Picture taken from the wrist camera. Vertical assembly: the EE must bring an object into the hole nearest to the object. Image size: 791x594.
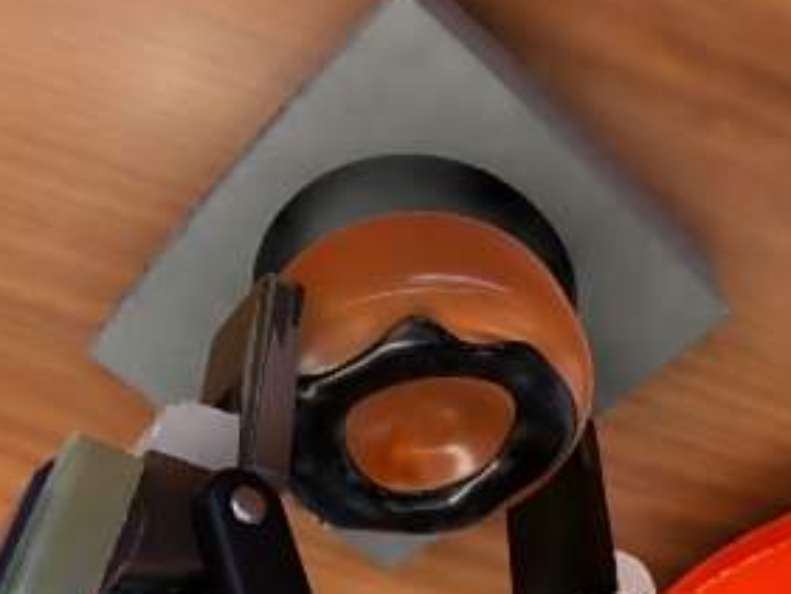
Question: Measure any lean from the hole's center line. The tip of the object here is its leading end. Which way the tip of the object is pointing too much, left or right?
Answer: It points too much to the left.
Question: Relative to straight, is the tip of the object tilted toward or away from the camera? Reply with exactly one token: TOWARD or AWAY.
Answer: TOWARD
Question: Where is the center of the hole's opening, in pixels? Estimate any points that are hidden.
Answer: (412, 309)
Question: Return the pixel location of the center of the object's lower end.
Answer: (407, 344)
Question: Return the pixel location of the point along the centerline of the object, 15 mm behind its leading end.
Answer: (419, 397)
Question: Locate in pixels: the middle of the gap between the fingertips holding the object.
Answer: (415, 358)
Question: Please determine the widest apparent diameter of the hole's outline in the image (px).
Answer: 327
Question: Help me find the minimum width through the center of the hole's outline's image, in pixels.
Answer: 283
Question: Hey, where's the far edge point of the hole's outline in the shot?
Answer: (390, 437)
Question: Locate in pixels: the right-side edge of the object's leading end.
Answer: (554, 348)
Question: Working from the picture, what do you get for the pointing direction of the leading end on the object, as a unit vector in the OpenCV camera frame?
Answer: [-0.24, -0.62, 0.75]
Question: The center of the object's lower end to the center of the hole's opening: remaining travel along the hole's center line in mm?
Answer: 13.1 mm
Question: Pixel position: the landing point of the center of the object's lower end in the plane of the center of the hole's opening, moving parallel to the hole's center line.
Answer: (413, 309)
